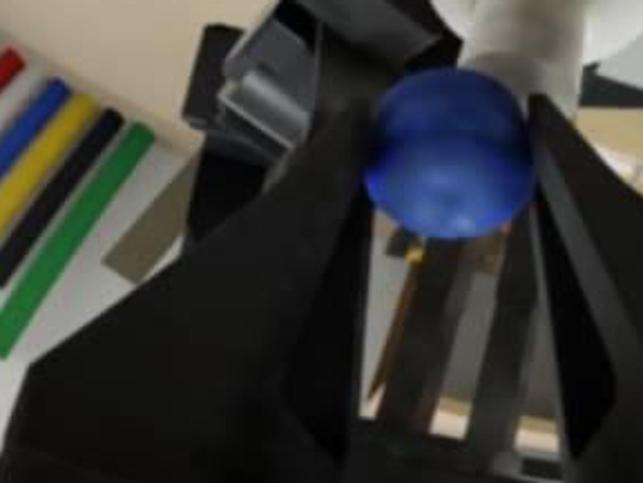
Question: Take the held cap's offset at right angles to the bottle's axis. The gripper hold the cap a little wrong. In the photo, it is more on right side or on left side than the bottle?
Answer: Left side
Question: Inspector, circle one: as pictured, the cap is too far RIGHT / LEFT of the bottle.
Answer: Left
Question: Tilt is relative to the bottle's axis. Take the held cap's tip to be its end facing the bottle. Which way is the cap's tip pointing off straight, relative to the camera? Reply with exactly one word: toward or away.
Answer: away
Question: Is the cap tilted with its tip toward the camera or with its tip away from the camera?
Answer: It's tilted 20° with its tip away from the camera.
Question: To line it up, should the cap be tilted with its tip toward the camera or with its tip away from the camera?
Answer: Tilt it 20° with its tip toward the camera.
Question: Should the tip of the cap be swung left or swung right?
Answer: It should be swung right.
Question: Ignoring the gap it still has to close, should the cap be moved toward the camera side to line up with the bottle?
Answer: Yes
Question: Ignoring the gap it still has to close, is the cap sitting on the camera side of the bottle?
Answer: No
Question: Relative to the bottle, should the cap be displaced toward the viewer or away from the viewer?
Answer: Toward the viewer
